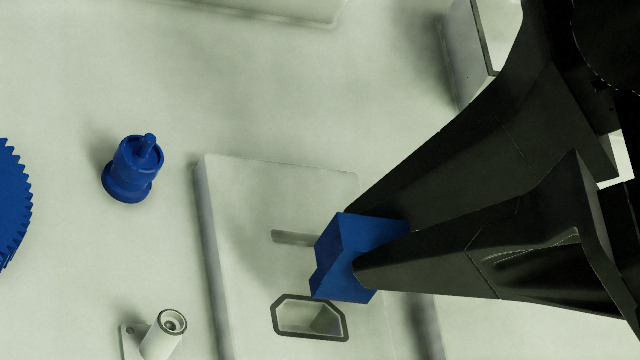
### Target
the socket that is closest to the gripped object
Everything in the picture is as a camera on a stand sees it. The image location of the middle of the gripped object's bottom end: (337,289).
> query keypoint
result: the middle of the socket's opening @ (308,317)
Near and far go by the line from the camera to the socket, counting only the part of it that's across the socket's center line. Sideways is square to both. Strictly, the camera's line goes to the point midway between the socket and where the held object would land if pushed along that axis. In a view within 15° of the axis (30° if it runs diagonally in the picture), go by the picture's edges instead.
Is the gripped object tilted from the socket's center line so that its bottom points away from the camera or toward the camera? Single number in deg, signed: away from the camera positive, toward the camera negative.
1
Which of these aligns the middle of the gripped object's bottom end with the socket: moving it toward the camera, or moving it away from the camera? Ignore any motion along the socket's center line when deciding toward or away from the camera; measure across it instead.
away
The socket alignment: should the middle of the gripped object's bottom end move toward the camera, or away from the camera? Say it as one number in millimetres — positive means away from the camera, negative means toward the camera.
1.4
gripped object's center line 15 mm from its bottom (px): (359,258)
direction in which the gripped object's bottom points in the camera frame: [-0.39, 0.58, 0.72]
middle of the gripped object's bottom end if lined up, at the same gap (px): (333,281)
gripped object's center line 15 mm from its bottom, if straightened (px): (359,257)
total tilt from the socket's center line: 1°
